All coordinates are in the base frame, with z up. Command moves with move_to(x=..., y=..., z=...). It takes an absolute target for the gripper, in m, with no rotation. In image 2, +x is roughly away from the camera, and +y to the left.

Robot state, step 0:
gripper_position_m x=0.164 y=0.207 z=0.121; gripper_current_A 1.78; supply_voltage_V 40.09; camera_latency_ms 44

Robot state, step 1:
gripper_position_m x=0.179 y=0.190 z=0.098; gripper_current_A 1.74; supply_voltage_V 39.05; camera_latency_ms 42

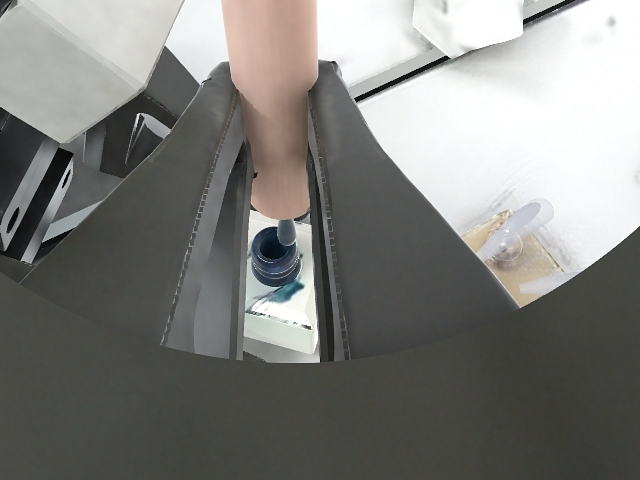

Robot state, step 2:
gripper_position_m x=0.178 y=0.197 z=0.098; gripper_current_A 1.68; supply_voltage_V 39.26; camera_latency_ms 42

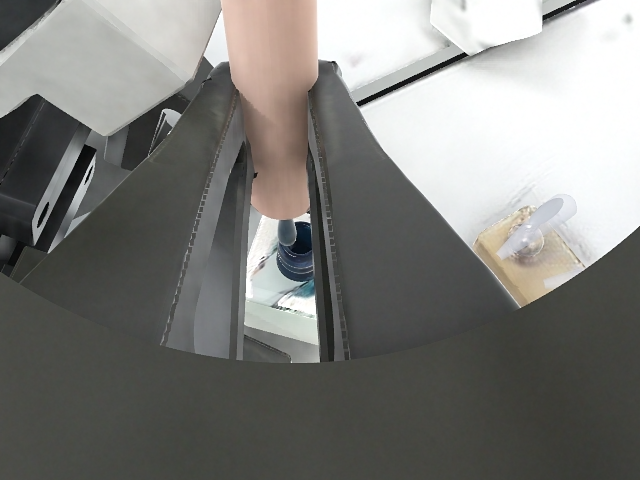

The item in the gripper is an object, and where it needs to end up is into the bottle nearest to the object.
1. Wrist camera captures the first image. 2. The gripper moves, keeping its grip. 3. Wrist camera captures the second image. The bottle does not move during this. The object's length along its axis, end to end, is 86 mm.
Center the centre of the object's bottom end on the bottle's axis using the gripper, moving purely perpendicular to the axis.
move_to(x=0.180, y=0.194, z=0.098)
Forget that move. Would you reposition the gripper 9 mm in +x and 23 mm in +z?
move_to(x=0.187, y=0.197, z=0.121)
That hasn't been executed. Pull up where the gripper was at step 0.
x=0.164 y=0.207 z=0.121
